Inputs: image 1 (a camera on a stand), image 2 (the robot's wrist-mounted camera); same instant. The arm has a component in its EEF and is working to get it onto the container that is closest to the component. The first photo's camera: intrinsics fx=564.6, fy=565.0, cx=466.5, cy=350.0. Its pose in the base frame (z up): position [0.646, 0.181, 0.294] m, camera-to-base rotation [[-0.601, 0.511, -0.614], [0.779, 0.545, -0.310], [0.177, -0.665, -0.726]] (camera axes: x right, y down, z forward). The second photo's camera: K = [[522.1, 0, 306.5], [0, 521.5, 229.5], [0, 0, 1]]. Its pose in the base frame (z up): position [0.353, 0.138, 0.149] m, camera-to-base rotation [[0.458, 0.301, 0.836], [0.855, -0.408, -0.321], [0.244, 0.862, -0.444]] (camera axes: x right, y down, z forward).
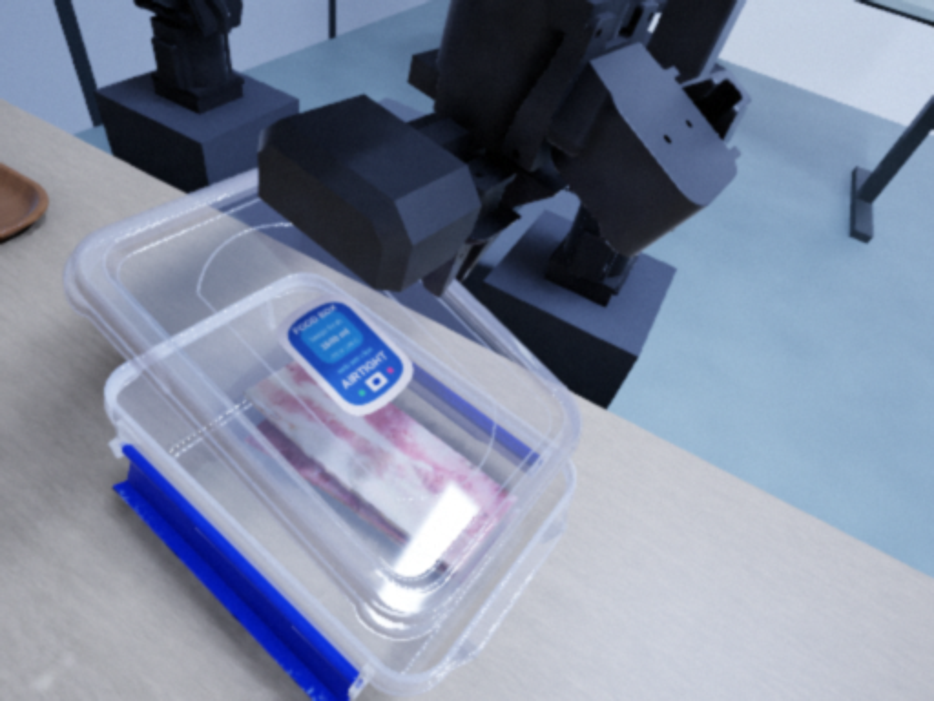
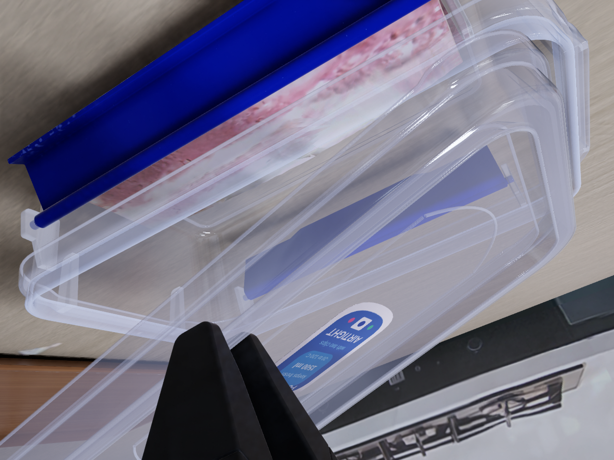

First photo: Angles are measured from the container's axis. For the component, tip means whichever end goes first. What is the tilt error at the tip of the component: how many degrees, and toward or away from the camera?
11.0° away from the camera

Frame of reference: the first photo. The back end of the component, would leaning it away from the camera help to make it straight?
Yes

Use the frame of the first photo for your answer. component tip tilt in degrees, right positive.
-11.2

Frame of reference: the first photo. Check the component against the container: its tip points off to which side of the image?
Left

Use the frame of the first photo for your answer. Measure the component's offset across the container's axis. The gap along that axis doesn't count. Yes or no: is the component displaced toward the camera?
No
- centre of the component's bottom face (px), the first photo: (349, 360)
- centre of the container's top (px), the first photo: (347, 426)
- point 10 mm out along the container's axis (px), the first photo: (347, 414)
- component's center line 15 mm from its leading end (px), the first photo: (356, 344)
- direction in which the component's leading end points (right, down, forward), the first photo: [-0.38, 0.49, 0.78]
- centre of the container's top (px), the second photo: (322, 250)
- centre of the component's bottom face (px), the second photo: (305, 326)
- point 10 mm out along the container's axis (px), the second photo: (329, 272)
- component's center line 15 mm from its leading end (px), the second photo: (325, 361)
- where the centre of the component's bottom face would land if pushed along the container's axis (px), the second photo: (286, 253)
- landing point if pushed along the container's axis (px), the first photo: (347, 400)

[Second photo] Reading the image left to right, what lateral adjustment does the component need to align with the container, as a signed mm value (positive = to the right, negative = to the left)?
+14 mm

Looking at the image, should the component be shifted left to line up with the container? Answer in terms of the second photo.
No
